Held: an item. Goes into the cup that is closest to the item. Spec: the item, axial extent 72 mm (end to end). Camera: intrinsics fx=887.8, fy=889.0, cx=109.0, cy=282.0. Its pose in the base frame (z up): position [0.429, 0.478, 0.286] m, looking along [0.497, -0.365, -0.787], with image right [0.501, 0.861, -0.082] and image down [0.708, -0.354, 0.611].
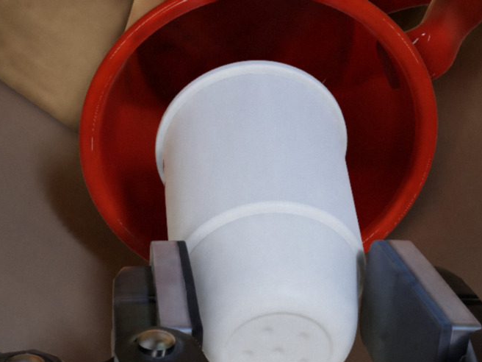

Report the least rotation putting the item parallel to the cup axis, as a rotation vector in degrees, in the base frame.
[0, -3, 0]
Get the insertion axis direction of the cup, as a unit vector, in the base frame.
[0.00, 0.00, -1.00]
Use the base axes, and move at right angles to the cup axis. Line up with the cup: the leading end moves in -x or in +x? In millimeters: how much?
+x, 7.4 mm
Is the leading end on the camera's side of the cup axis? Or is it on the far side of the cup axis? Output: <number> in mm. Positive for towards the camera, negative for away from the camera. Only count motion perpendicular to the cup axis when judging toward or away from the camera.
7.5
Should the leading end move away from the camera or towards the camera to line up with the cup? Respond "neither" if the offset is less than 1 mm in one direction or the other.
away
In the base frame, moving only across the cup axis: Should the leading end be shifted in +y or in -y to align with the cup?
-y
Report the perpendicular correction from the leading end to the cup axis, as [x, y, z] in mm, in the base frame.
[7.4, -1.7, 0.0]
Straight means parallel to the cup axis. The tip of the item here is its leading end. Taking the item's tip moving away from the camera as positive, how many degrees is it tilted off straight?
-2°
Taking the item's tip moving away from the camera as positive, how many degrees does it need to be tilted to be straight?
2°
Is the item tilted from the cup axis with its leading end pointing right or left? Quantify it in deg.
left, 1°
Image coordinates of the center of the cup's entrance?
(254, 153)
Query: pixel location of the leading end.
(249, 144)
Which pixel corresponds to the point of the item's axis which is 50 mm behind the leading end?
(266, 275)
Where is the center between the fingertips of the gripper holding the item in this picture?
(272, 282)
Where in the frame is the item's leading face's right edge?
(345, 132)
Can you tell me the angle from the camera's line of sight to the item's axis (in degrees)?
32°
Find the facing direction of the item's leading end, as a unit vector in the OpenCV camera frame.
[0.05, -0.64, 0.76]
